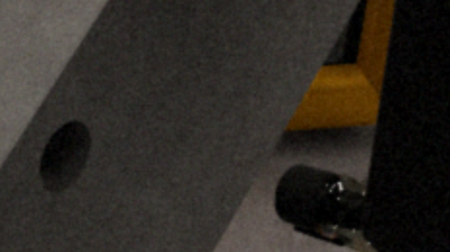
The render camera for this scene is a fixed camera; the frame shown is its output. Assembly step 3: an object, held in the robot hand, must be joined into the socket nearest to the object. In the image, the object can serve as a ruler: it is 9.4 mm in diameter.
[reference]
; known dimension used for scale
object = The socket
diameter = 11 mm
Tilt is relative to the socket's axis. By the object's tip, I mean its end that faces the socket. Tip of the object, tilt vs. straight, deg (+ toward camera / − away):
-8°
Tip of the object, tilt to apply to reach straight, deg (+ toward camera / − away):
8°
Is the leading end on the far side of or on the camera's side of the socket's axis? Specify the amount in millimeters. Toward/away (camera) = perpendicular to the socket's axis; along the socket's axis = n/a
3.7 mm to the far side
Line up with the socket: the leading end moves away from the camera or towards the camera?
Towards
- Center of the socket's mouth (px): (65, 157)
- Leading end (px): (288, 191)
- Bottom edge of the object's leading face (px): (278, 219)
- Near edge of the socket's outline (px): (44, 148)
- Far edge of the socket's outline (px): (85, 164)
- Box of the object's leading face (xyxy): [271, 161, 304, 220]
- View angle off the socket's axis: 55 degrees
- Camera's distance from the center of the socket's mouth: 12.4 cm
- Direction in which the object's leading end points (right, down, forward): [-0.75, -0.29, 0.59]
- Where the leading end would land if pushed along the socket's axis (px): (100, 112)
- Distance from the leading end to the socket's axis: 8.9 mm
